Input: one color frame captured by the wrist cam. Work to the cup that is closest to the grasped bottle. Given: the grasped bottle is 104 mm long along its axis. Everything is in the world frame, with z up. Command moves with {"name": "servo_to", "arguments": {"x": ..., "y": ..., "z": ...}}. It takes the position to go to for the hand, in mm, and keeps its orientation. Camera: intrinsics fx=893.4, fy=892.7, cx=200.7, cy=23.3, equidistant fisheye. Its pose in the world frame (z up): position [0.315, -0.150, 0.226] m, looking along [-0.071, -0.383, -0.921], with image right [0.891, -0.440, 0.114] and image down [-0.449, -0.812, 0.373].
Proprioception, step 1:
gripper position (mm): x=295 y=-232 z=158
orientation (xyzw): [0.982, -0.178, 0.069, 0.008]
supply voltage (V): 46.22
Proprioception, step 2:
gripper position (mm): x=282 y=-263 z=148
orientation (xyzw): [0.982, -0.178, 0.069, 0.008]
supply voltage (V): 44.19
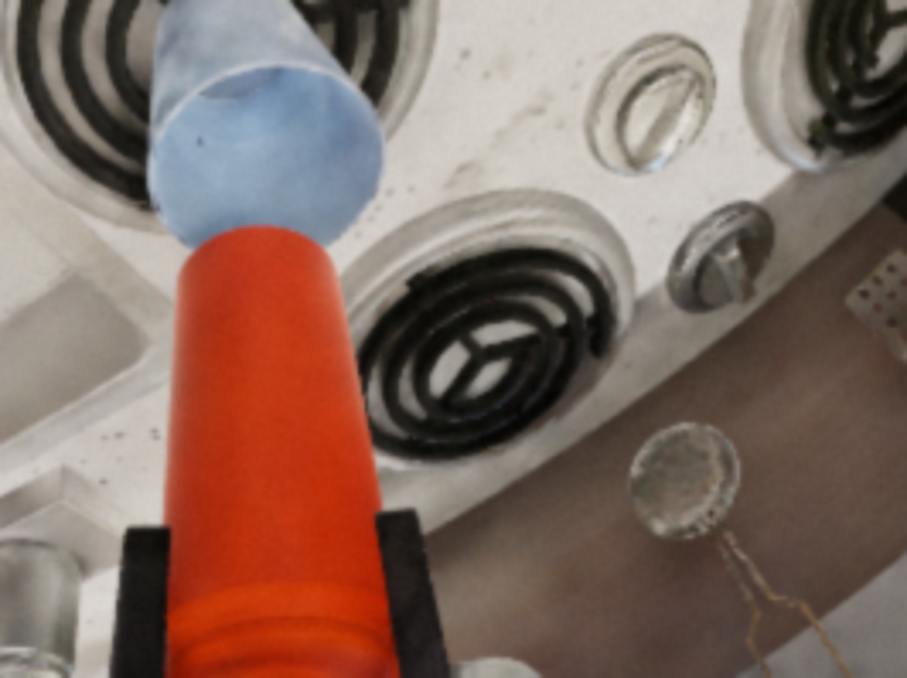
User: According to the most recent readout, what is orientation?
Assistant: [0.982, -0.178, 0.069, 0.008]
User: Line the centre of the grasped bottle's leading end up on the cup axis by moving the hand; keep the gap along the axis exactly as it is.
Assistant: {"name": "servo_to", "arguments": {"x": 295, "y": -244, "z": 148}}
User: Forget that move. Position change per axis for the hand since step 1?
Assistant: x=-13 y=-31 z=-10
